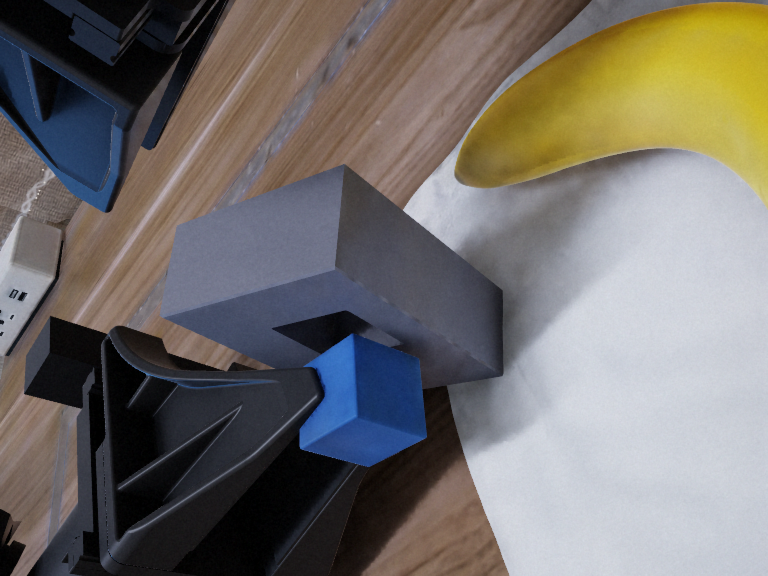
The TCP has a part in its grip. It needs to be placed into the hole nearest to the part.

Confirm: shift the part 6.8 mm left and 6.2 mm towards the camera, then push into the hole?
No. Tilt the part's rear end 6° left and 9° away from the camera, pivoting on its leading end. Roll it 14° clockwise, as seen from its rear end. Then make that move, and guide it straight in.
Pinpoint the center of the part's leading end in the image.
(359, 363)
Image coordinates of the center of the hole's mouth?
(338, 336)
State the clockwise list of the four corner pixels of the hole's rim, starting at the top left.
(270, 328), (346, 310), (404, 344), (330, 358)
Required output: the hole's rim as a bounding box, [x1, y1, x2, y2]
[270, 310, 404, 358]
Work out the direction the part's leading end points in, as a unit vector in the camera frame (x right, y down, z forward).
[-0.06, -0.83, 0.56]
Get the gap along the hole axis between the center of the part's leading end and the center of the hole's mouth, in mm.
5.5 mm
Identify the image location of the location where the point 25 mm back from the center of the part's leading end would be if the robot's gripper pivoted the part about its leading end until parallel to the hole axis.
(352, 446)
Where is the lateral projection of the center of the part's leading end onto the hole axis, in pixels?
(336, 353)
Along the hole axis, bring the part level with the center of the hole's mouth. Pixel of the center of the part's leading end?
(360, 345)
